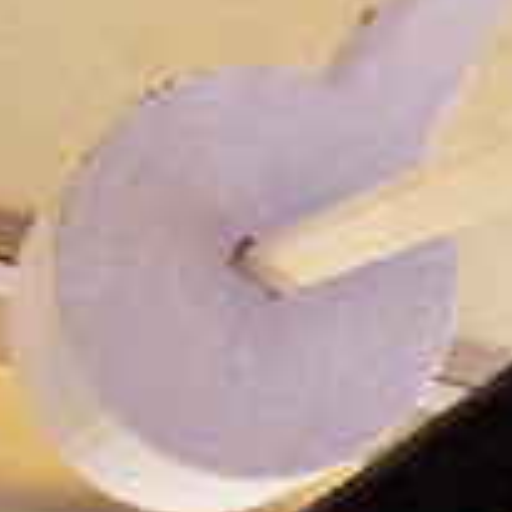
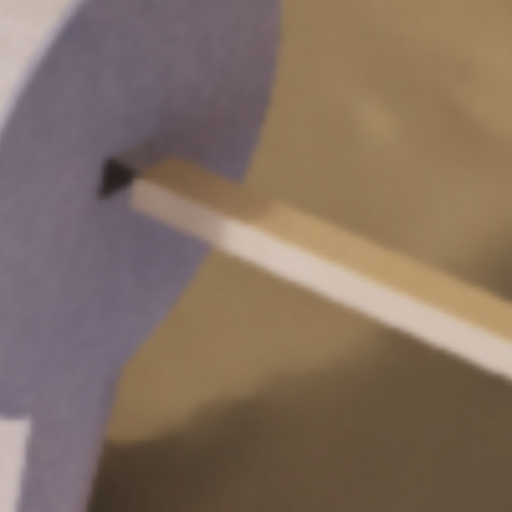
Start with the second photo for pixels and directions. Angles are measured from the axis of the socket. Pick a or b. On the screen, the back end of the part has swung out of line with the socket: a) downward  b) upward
b

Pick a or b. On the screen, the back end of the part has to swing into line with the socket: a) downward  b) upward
a

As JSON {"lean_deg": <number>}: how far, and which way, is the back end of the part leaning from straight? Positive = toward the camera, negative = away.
{"lean_deg": 4}

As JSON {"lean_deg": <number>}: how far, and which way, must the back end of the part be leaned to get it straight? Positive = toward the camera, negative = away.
{"lean_deg": -4}
